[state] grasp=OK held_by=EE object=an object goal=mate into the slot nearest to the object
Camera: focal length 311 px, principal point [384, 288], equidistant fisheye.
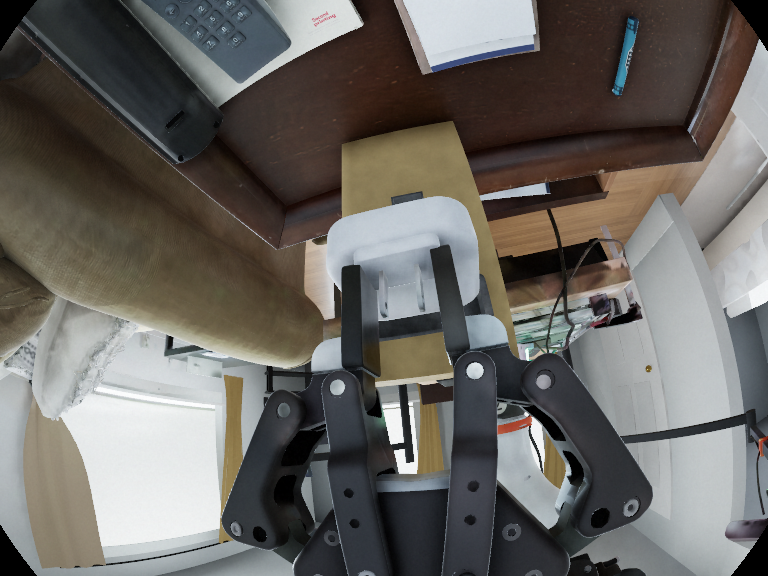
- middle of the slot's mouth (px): [423, 308]
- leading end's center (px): [418, 297]
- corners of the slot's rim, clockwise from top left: [364, 295], [477, 276], [486, 322], [367, 340]
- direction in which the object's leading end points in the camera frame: [0.26, 0.46, 0.85]
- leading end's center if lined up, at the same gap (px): [421, 302]
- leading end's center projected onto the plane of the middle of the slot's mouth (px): [421, 304]

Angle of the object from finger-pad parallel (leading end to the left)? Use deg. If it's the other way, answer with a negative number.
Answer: 0

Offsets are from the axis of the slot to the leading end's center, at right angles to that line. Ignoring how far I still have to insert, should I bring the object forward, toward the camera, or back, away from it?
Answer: I should bring it forward.

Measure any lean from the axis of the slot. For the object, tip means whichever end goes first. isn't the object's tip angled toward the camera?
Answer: yes

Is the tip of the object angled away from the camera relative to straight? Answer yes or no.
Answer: no
